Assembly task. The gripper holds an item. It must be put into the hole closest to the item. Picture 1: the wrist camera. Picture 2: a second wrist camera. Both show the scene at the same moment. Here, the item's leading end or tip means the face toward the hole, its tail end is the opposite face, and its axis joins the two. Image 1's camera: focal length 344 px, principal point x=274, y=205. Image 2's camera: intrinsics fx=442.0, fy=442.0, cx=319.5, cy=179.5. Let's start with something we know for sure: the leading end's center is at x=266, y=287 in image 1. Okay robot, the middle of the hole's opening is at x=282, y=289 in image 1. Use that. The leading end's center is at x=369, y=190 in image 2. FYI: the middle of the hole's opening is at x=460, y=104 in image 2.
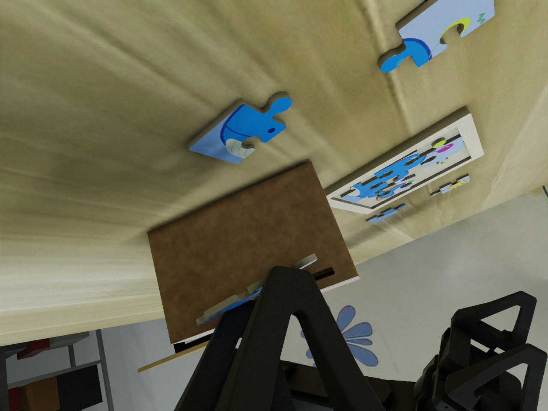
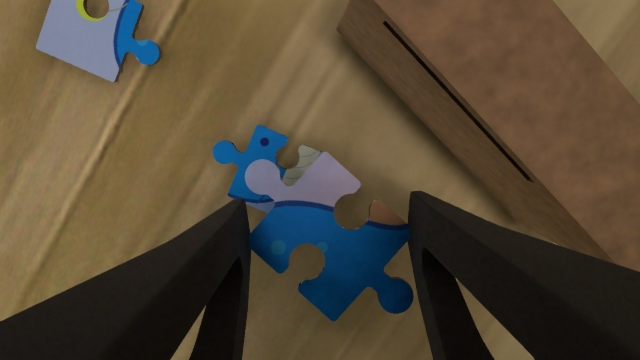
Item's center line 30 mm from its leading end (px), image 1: x=241, y=294
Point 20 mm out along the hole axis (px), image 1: x=271, y=287
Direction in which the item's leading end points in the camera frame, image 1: [0.27, 0.14, 0.95]
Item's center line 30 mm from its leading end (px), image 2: x=289, y=280
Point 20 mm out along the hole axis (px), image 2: x=400, y=163
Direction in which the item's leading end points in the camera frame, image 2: [0.67, -0.75, 0.00]
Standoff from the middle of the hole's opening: 0.0302 m
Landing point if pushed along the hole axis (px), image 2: x=459, y=103
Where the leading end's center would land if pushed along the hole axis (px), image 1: x=283, y=289

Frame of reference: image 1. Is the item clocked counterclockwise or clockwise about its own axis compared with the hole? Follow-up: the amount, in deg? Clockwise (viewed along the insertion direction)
Counterclockwise, 8 degrees

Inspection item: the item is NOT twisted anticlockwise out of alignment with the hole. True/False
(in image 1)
False

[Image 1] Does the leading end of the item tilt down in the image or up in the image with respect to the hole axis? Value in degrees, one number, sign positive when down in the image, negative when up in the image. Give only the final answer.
-6

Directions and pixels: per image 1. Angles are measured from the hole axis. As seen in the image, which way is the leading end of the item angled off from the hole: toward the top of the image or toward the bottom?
top

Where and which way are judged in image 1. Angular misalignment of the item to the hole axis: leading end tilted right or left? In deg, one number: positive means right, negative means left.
0
